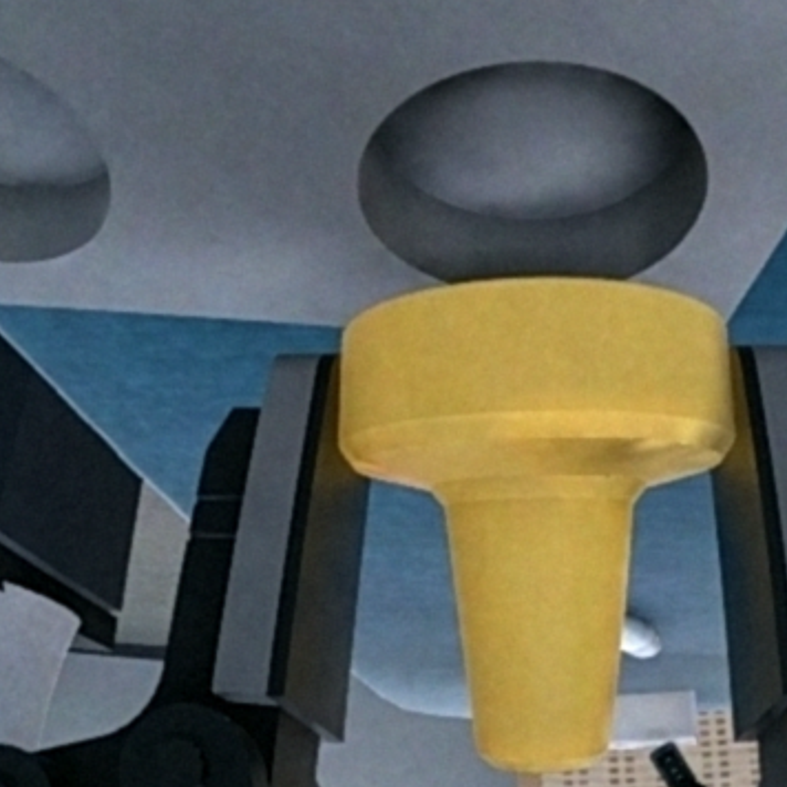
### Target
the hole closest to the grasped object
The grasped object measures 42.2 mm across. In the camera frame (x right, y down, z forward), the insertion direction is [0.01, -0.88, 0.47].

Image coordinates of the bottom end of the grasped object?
(535, 337)

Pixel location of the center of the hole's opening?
(534, 196)

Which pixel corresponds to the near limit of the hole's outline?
(531, 59)

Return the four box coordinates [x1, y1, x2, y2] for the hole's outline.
[357, 61, 707, 297]

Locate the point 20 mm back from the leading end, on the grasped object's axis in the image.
(538, 522)

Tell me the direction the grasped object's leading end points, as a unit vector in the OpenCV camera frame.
[-0.01, -0.98, 0.19]

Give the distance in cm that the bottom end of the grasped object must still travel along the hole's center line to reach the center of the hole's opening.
2.03 cm

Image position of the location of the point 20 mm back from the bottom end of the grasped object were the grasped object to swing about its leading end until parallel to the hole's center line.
(537, 510)

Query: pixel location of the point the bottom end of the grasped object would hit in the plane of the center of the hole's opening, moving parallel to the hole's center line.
(532, 197)

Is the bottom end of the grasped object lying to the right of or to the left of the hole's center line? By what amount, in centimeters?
0.02 cm left

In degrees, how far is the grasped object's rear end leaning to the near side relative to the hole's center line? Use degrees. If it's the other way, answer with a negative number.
-17

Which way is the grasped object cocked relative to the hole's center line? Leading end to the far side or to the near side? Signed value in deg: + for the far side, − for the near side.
-17

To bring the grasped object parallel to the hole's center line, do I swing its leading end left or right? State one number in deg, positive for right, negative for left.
0
